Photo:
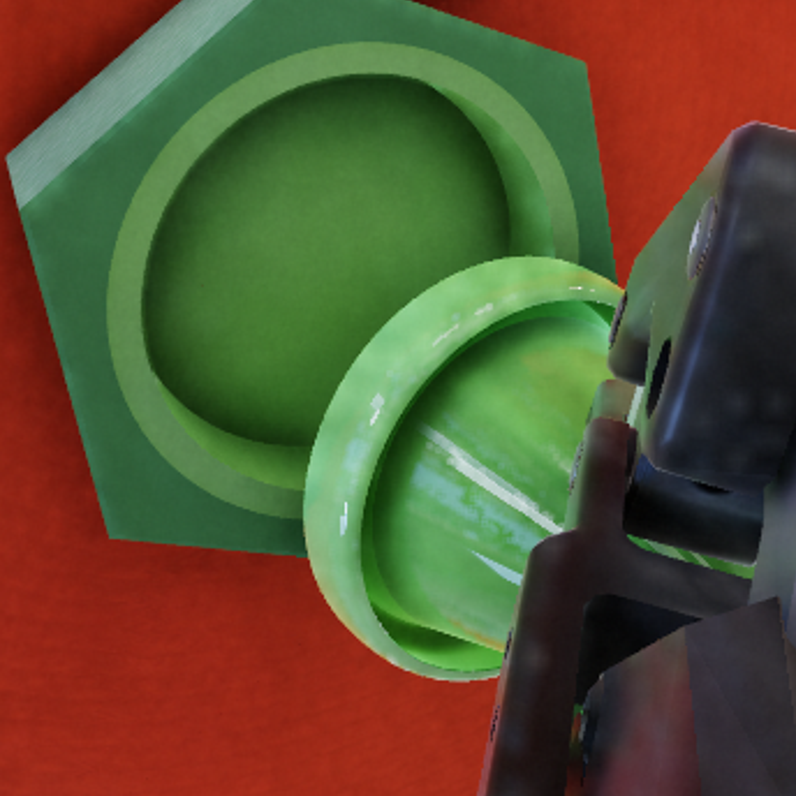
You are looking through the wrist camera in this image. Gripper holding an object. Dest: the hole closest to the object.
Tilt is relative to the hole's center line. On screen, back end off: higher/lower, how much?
Lower, 2°

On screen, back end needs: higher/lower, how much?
Higher, 2°

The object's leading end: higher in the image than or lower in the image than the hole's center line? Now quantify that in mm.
Lower, 29.2 mm

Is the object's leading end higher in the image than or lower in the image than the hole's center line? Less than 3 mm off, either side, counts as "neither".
Lower

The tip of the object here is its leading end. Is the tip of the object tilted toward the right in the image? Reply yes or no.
no

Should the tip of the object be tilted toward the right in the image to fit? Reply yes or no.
yes
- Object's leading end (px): (490, 453)
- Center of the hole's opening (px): (363, 286)
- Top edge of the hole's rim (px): (357, 73)
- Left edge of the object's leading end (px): (298, 515)
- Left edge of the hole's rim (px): (139, 320)
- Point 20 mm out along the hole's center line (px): (405, 324)
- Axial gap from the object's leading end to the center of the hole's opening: 10.6 mm
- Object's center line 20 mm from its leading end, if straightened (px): (543, 507)
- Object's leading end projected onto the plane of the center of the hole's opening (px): (466, 428)
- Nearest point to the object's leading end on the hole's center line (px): (384, 305)
